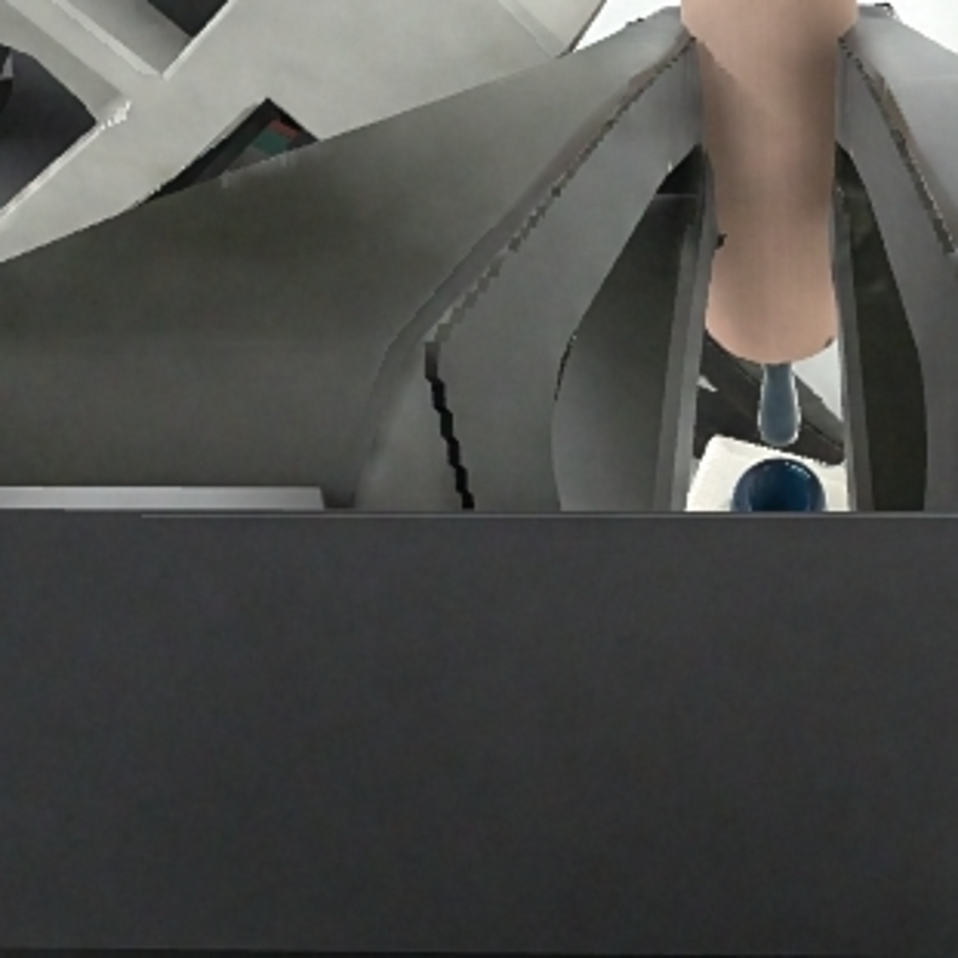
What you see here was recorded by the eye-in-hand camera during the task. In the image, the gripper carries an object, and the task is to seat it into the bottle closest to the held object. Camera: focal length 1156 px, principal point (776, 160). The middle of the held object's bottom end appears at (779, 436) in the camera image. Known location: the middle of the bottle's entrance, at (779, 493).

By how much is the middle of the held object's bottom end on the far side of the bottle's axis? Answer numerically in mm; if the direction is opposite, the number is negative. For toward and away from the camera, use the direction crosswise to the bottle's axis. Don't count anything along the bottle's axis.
+2
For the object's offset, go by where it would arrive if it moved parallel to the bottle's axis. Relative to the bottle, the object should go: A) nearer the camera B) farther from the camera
A
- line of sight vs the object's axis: 32°
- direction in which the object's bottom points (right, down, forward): [0.01, 0.71, 0.70]
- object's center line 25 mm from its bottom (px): (776, 303)
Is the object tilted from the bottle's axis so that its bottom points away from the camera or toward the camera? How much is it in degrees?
1° away
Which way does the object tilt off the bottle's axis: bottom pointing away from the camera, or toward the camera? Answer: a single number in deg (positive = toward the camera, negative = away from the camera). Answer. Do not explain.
-1
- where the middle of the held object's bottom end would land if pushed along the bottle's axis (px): (780, 481)
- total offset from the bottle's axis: 2 mm
